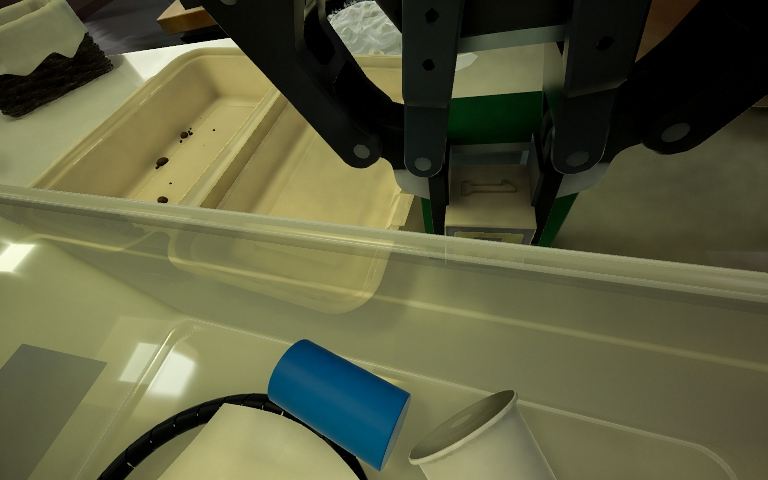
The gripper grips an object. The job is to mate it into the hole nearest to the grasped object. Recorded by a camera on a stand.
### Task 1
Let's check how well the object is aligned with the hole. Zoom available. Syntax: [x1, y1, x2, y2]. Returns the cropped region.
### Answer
[410, 130, 560, 280]
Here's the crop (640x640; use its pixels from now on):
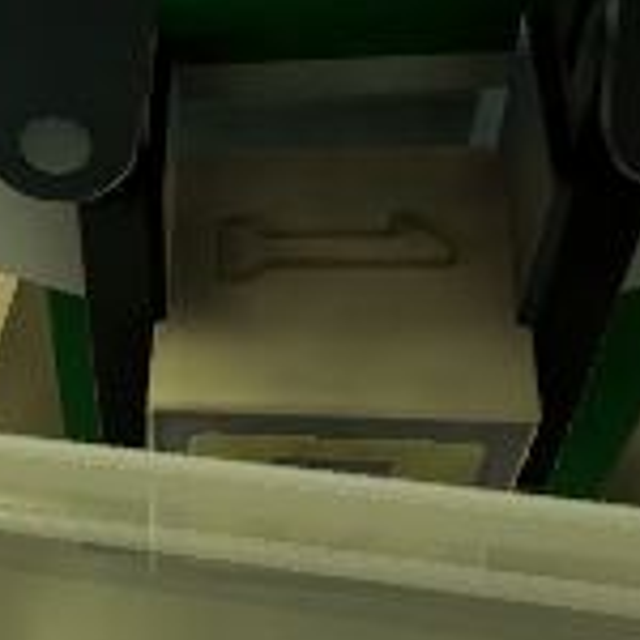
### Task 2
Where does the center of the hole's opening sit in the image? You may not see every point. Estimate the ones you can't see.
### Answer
(321, 222)
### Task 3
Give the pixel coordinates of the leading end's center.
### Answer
(317, 257)
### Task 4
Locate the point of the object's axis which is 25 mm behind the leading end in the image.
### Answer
(319, 464)
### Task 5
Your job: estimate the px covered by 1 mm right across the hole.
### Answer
10.6
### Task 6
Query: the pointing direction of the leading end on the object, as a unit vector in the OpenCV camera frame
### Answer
[0.18, -0.83, 0.53]
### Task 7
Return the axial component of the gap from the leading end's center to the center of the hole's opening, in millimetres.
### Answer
3.1 mm
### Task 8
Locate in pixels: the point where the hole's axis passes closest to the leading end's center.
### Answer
(322, 245)
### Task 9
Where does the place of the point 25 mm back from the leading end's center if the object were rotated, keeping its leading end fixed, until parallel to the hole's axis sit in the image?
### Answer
(321, 465)
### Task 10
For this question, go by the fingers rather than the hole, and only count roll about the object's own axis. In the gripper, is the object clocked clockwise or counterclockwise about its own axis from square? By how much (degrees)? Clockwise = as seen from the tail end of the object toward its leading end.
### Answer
clockwise, 1°
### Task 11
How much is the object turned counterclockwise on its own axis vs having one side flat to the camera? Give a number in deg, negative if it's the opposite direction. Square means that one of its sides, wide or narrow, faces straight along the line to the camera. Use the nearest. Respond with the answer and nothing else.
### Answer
-5
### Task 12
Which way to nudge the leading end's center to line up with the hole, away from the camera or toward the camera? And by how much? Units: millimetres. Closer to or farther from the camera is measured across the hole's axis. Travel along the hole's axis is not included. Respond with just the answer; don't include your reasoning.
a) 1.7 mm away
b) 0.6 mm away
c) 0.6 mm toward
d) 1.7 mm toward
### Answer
d
